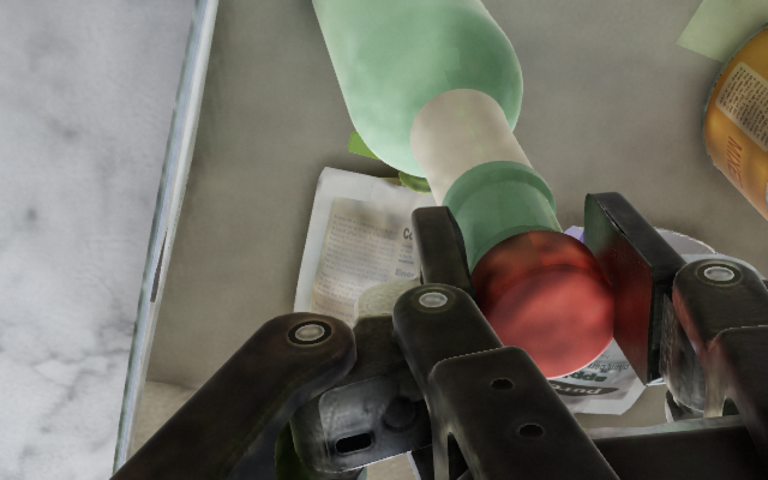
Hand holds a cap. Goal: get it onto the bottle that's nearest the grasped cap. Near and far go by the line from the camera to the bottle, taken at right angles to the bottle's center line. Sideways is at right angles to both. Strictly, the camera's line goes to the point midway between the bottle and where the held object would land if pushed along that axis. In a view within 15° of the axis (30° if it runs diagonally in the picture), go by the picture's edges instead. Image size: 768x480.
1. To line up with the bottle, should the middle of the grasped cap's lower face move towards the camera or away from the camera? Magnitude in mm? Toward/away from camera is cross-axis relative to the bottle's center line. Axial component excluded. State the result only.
towards, 1.9 mm
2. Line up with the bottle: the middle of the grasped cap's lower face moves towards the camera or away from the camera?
towards
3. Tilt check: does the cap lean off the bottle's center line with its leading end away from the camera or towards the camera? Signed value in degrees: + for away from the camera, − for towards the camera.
5
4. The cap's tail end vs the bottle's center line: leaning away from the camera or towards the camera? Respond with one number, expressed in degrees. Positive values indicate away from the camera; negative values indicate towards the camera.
-5
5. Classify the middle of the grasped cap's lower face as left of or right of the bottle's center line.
right
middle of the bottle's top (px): (522, 269)
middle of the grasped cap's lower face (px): (533, 287)
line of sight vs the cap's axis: 35 degrees
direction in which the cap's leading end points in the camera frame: [-0.09, -0.47, 0.88]
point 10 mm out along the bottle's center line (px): (535, 300)
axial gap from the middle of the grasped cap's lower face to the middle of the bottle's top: 4.2 mm
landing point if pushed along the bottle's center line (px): (528, 275)
